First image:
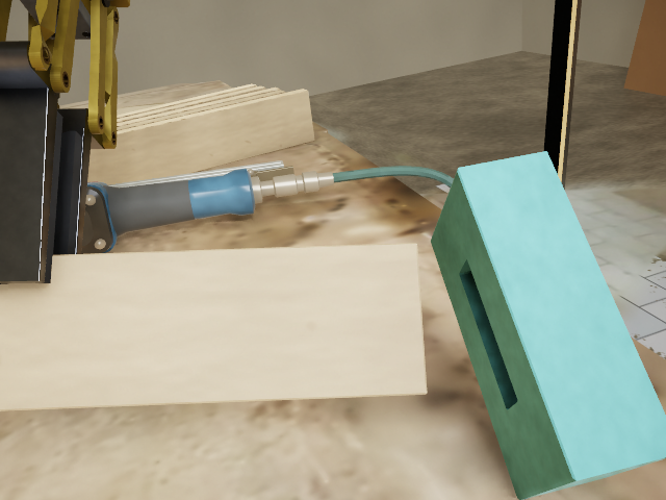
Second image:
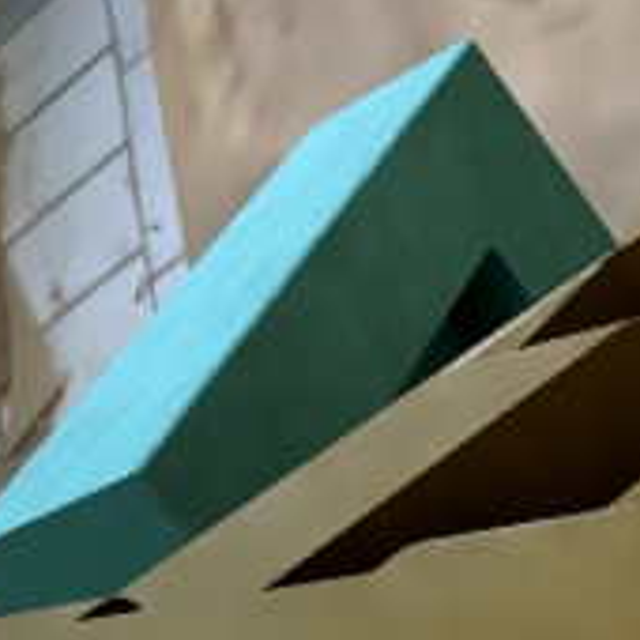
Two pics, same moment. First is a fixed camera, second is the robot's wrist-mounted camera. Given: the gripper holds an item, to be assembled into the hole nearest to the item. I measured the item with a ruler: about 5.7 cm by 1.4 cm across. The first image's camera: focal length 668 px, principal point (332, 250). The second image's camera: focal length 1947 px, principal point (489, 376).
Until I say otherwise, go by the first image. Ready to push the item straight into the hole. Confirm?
Not yet. Tilt the item's back end 10° down in the image and 5° towards the camera, pivoting on its leading end. Turn it 13° counterclockwise, as seen from its back end. Move the item 10.9 mm down in the image. Then push it straight in.
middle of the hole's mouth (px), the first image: (486, 333)
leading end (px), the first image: (419, 318)
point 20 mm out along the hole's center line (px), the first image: (437, 344)
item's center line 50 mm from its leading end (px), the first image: (289, 323)
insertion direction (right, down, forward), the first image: [0.97, -0.19, 0.14]
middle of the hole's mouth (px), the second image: (454, 389)
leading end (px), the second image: (551, 356)
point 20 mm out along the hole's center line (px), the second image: (563, 341)
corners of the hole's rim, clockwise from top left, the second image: (491, 244), (546, 318), (412, 556), (345, 473)
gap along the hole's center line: 24.4 mm
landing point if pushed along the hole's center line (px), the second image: (415, 415)
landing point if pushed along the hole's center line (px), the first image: (479, 305)

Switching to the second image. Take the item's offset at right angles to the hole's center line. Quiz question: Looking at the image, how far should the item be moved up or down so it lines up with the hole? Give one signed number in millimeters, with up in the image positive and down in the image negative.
+1.2 mm

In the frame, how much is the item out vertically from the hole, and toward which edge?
1.2 mm, toward the bottom edge

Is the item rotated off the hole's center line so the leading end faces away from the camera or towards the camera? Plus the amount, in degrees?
away, 10°
